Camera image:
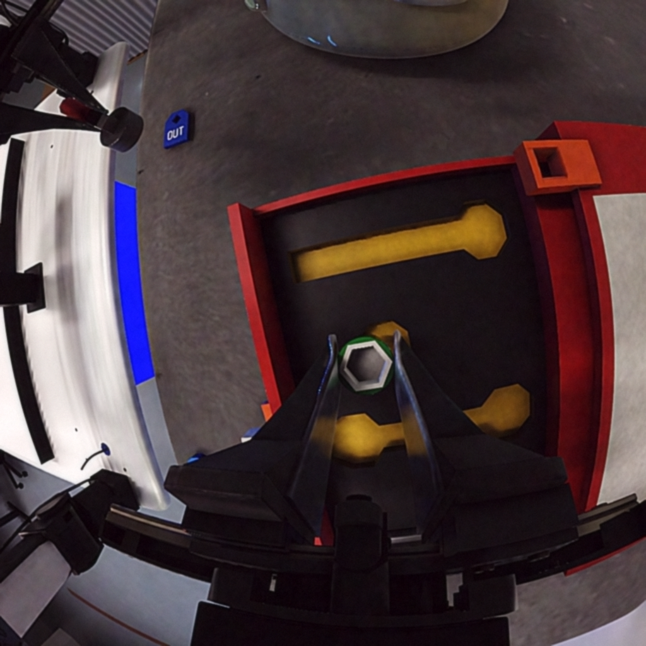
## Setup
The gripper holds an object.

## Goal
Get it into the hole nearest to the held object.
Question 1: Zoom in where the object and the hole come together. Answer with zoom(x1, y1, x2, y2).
zoom(320, 260, 470, 410)
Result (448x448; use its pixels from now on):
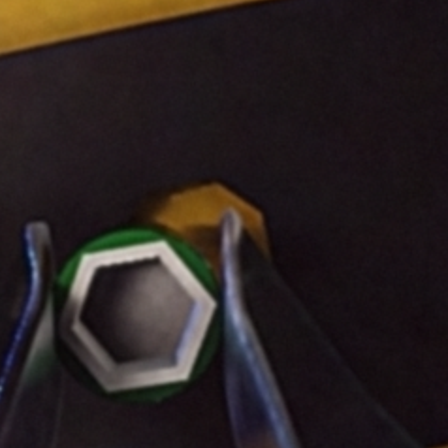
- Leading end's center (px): [140, 294]
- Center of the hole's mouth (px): [193, 258]
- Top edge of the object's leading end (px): [142, 220]
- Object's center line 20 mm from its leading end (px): [136, 313]
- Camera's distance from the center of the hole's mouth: 15.1 cm
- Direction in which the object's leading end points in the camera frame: [0.16, -0.01, 0.99]
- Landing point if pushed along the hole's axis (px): [144, 278]
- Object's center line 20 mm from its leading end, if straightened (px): [132, 330]
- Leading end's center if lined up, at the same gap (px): [193, 273]

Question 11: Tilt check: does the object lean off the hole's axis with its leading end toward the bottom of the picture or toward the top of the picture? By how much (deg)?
Down, 6 degrees

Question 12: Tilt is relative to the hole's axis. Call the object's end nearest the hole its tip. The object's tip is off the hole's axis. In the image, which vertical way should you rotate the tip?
Up

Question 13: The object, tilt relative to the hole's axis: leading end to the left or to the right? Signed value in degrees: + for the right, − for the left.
-1

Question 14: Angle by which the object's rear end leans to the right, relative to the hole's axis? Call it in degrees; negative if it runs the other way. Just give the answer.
1

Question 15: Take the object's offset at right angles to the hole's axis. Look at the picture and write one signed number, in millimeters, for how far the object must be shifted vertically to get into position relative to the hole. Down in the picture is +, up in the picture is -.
-3.5 mm

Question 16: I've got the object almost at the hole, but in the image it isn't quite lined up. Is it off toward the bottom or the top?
bottom
